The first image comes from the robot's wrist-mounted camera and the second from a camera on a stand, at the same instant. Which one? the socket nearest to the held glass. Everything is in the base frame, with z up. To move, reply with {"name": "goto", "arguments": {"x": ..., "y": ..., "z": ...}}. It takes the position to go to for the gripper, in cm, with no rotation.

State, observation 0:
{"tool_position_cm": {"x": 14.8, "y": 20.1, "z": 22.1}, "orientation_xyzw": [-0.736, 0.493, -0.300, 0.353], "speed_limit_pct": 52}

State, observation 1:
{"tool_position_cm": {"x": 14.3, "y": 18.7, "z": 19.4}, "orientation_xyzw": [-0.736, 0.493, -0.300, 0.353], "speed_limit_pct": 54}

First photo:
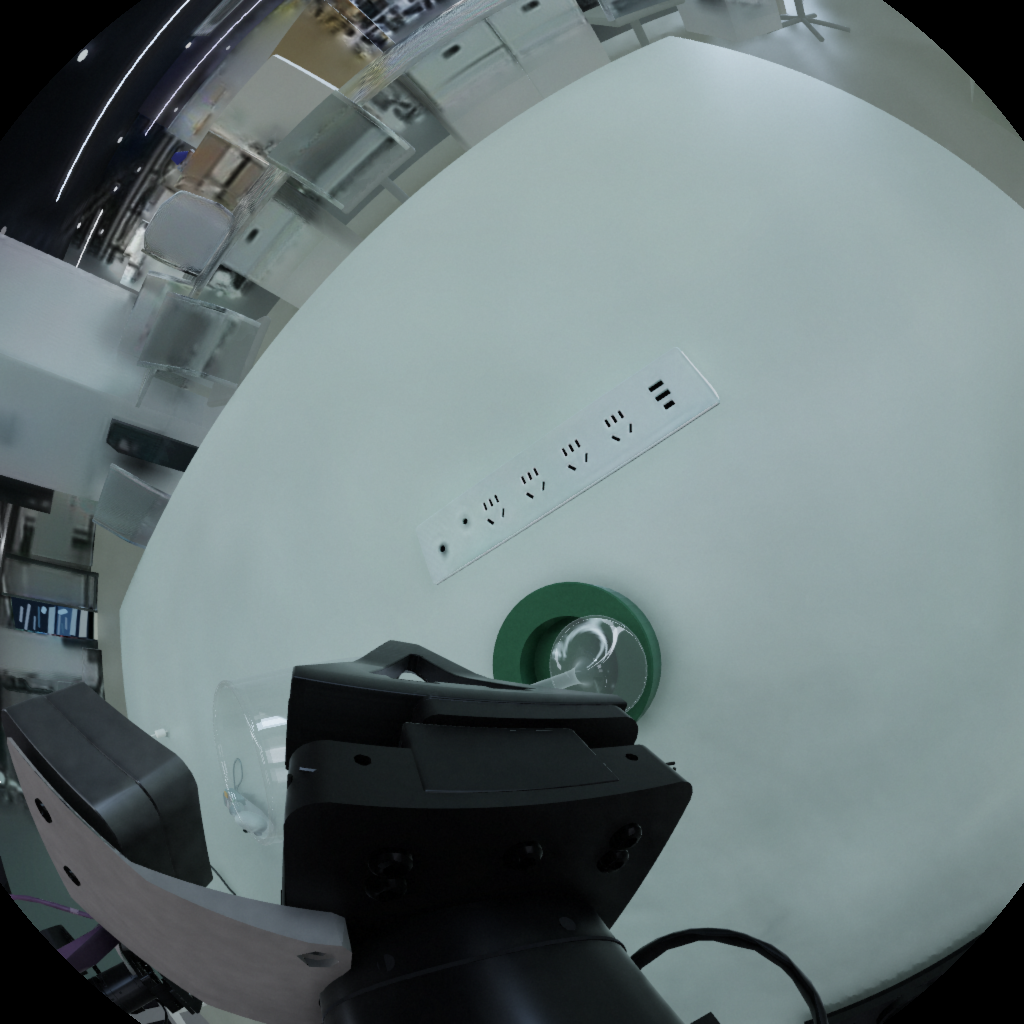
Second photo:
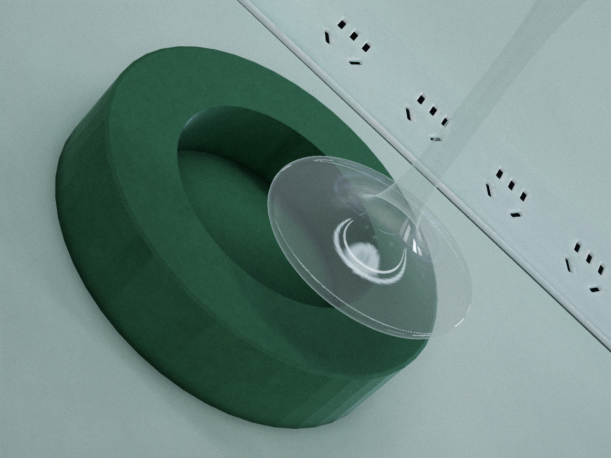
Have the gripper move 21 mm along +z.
{"name": "goto", "arguments": {"x": 14.3, "y": 18.7, "z": 21.5}}
